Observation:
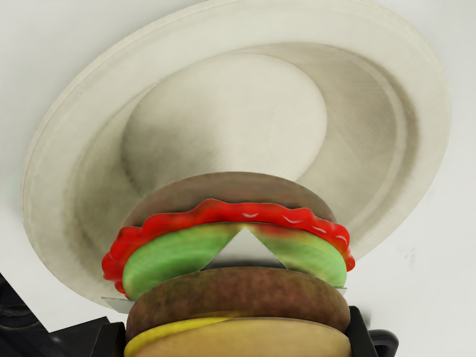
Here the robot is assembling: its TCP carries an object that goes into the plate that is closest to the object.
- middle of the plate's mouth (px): [258, 202]
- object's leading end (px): [229, 229]
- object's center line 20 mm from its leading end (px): [230, 282]
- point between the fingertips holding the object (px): [231, 325]
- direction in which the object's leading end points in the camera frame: [-0.04, -0.80, 0.60]
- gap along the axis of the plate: 9.8 mm
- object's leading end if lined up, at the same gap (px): [265, 221]
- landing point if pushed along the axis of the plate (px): [222, 209]

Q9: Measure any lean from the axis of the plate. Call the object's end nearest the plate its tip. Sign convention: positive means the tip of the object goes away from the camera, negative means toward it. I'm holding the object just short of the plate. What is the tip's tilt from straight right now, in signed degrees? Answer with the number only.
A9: -4

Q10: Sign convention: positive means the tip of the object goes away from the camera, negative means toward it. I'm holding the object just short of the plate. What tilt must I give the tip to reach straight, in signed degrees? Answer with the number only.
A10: 4

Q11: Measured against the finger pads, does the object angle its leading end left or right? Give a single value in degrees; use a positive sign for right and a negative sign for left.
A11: 1

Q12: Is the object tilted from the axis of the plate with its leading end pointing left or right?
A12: right

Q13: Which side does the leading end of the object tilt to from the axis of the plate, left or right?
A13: right
